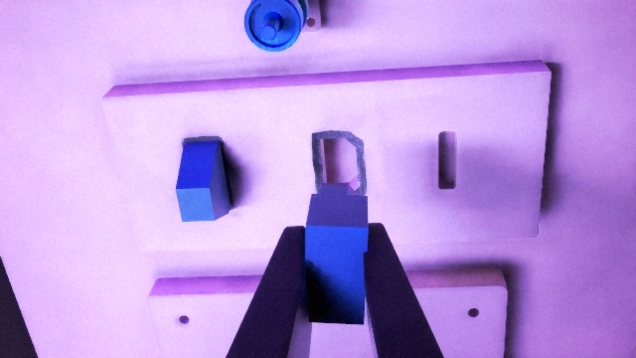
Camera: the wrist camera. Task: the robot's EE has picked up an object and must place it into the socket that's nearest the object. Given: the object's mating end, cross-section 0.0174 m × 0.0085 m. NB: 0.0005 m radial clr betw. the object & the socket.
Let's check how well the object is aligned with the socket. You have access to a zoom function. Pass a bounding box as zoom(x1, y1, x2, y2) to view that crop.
zoom(220, 48, 530, 358)
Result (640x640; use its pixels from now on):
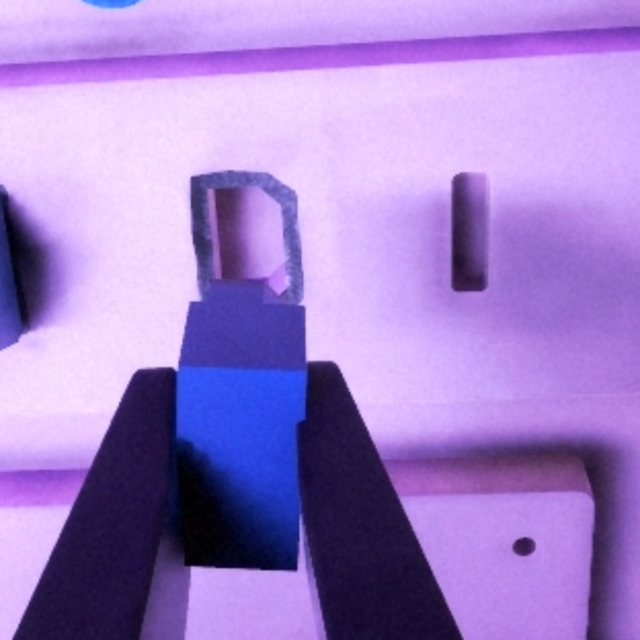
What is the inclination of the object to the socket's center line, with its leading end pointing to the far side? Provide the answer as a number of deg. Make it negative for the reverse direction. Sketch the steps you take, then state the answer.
If it were straight, the object would be seen about 31° from end-on
It's seen about 25° from end-on
Its tail end leans 31 - 25 = 6° to the near side, so its leading end points to the far side
So: +6
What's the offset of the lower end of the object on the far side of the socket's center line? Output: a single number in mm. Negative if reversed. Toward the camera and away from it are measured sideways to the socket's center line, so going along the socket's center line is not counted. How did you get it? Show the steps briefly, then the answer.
Leading end at [247, 355], socket at [248, 250]
Gap along the axis ≈ 34.3 mm
Pushed straight in, it lands at [257, 217]
Its miss has a component of 33.1 px to the near side
Scale that way ≈ 6.82 px/mm
Offset = 33.1 / 6.82 = 4.9 mm
So: -4.9
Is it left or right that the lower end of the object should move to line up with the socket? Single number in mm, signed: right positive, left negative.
-0.8
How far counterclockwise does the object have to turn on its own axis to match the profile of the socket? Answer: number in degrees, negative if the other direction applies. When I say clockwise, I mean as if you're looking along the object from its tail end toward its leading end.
+5
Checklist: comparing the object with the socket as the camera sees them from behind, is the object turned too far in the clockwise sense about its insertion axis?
Yes
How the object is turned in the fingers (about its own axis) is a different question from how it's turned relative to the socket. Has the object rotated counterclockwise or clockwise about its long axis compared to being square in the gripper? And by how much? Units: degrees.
Clockwise, 5°
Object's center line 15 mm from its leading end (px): [243, 418]
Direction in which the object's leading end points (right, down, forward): [0.06, -0.36, 0.93]
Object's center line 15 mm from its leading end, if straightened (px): [242, 434]
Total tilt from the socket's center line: 7°
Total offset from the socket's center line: 4.9 mm
